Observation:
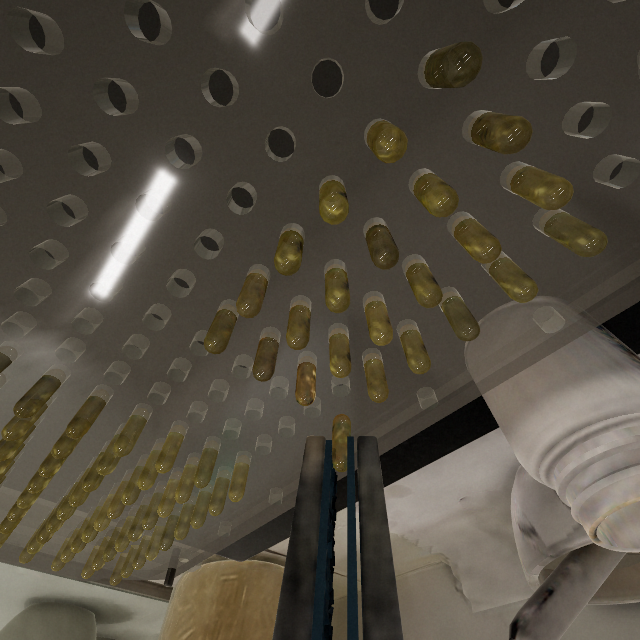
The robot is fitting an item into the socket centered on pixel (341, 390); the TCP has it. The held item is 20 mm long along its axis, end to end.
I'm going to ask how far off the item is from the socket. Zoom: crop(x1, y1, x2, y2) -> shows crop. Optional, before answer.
crop(270, 340, 400, 470)
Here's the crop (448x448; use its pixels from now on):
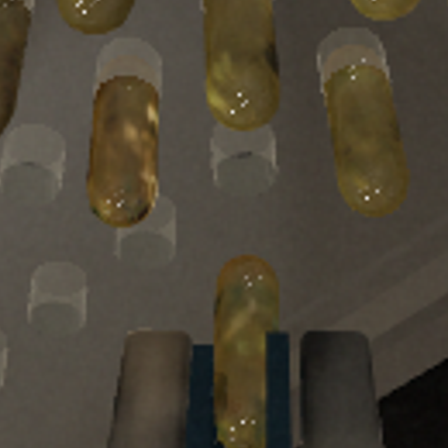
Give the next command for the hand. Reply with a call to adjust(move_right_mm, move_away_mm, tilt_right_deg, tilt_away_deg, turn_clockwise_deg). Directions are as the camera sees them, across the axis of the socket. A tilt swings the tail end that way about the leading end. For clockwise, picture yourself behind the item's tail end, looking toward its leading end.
adjust(0.2, -5.4, 3, -1, 0)
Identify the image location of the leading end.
[247, 260]
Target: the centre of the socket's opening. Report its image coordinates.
[244, 175]
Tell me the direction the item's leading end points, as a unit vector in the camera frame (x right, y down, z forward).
[0.06, -0.59, 0.80]
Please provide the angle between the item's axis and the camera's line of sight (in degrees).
52
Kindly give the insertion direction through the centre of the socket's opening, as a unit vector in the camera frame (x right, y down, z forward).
[0.00, -0.57, 0.82]
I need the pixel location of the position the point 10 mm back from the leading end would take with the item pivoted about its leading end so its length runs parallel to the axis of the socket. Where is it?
[253, 349]
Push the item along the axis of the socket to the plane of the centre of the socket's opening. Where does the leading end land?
[244, 211]
